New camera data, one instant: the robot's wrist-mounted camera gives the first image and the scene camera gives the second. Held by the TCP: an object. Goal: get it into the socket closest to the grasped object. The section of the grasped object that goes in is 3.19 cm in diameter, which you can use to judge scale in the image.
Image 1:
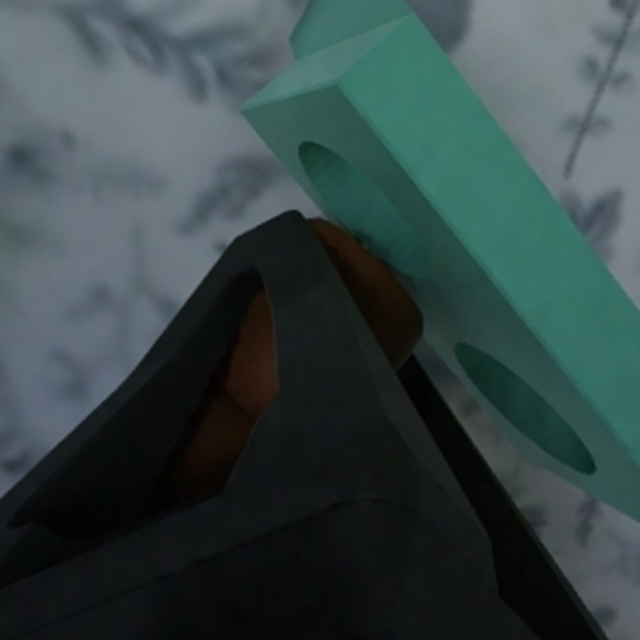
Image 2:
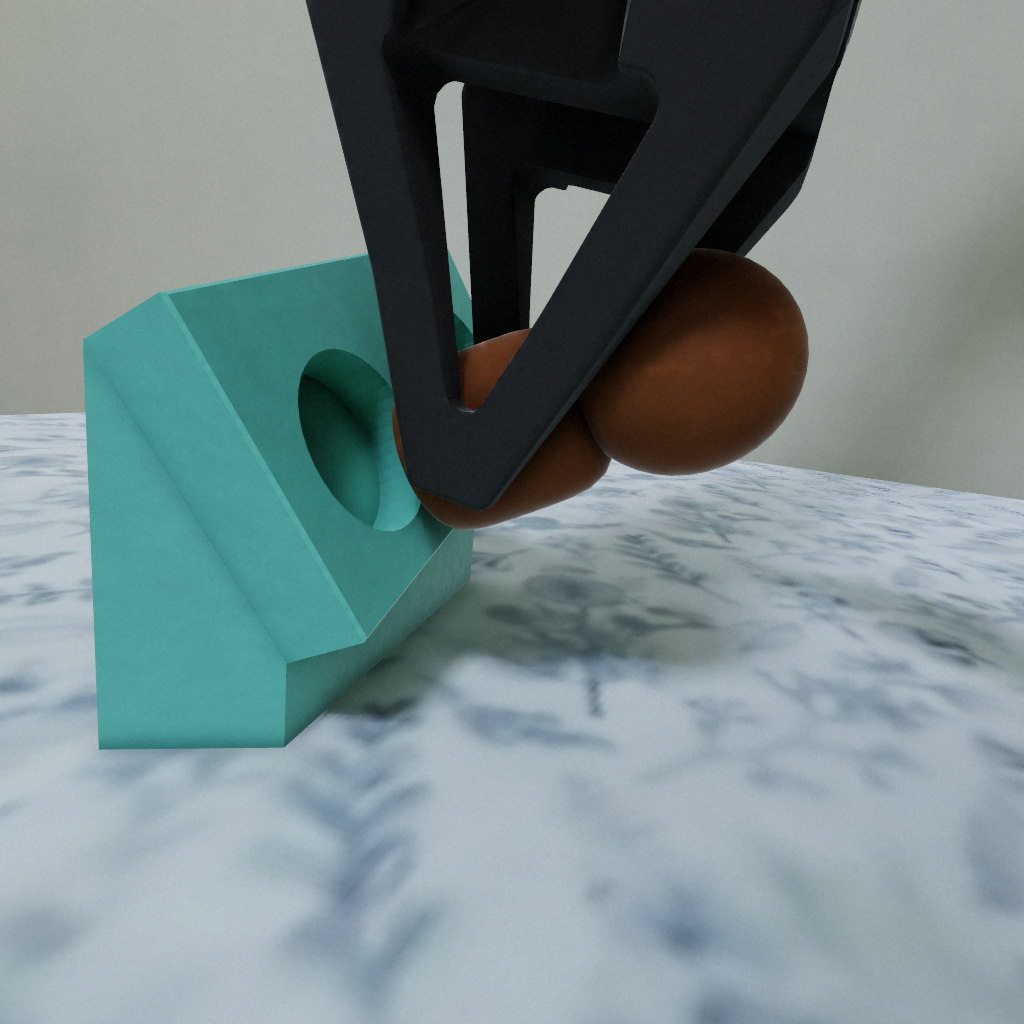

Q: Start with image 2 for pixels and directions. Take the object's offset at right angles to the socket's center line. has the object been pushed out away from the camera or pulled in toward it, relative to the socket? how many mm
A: pushed out away from the camera, 13.5 mm

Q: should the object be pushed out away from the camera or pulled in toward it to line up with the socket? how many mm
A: pulled in toward the camera, 13.5 mm

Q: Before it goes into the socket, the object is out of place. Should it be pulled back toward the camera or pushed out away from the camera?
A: Pulled back

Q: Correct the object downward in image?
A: No

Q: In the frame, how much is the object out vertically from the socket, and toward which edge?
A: 6.9 mm, toward the bottom edge

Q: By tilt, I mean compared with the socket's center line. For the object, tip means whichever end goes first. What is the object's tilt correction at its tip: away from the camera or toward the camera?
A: The tip needs 2° away from the camera.

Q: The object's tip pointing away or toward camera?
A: toward
